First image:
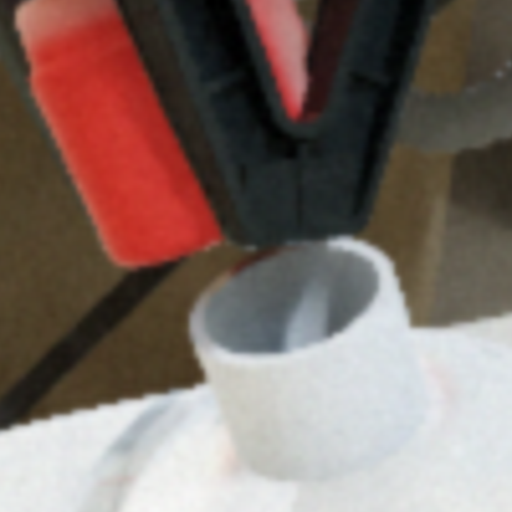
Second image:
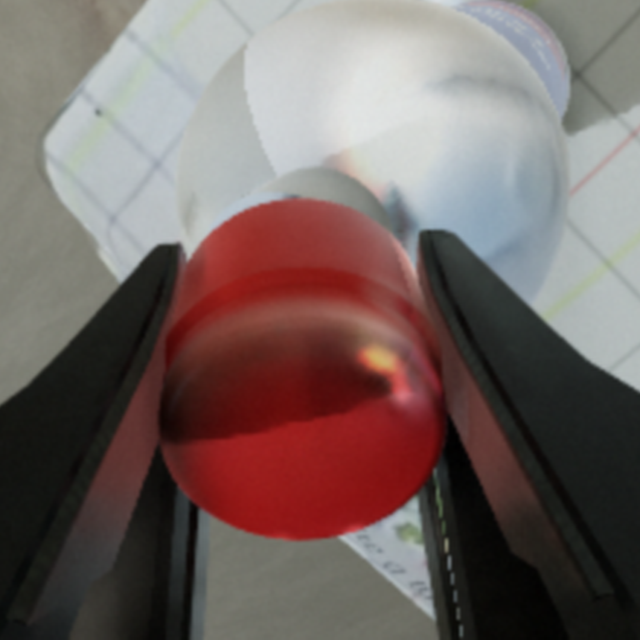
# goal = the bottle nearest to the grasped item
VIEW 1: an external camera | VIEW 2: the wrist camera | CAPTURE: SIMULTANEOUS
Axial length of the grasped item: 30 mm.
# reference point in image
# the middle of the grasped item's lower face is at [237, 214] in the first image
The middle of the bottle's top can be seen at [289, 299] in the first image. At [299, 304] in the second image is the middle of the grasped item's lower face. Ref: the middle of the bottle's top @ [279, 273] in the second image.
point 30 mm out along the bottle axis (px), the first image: [205, 54]
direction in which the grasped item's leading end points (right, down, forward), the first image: [0.43, 0.88, 0.19]
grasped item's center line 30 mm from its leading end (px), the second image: [304, 448]
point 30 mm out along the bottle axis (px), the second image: [170, 363]
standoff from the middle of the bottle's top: 9 mm
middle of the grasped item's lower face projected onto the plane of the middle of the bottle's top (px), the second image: [322, 280]
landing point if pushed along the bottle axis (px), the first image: [260, 281]
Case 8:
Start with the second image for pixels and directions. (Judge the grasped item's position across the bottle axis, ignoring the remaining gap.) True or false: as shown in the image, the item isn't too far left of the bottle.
True
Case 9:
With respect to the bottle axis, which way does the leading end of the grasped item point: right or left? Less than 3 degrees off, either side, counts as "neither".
left
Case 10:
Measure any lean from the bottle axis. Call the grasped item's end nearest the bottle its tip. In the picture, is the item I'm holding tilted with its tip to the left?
Yes
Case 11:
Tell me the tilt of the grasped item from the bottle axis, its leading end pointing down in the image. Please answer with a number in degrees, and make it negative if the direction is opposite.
-4.1
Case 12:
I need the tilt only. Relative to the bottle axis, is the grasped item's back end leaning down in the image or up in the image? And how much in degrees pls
down, 4.1 degrees
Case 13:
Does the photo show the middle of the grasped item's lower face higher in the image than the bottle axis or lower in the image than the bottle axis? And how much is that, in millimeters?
0 mm
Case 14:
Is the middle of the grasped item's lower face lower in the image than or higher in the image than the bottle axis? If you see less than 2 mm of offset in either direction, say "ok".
ok
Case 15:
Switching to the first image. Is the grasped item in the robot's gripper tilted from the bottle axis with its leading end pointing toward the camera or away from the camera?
toward
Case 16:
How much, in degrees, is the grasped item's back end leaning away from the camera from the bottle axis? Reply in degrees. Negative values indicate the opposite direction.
20.1
